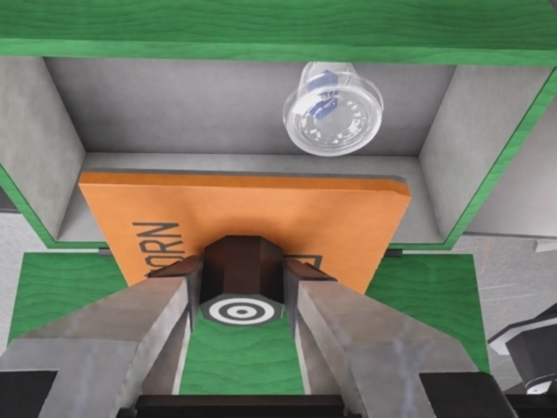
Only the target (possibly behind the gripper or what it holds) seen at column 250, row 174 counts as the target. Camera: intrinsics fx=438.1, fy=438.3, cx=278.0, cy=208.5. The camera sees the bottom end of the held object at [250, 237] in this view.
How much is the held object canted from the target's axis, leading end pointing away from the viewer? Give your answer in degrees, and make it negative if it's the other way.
-1

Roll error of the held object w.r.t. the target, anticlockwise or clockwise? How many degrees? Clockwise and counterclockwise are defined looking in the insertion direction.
1 degree clockwise

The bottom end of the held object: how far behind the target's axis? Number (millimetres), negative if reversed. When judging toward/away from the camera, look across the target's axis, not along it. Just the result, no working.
1.8

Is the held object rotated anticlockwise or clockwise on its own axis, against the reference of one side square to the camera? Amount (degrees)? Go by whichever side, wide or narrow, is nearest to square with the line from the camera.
1 degree anticlockwise

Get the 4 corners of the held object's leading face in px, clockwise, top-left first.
[85, 165], [408, 174], [358, 284], [138, 282]

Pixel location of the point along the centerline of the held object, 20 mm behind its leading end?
[248, 285]

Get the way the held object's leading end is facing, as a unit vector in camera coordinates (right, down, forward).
[-0.01, -0.81, 0.59]

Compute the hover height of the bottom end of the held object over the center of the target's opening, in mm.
30.3

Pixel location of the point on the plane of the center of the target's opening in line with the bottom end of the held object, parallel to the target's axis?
[251, 177]

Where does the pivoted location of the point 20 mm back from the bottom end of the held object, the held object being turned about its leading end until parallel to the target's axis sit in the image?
[248, 285]

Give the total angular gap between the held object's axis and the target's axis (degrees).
1
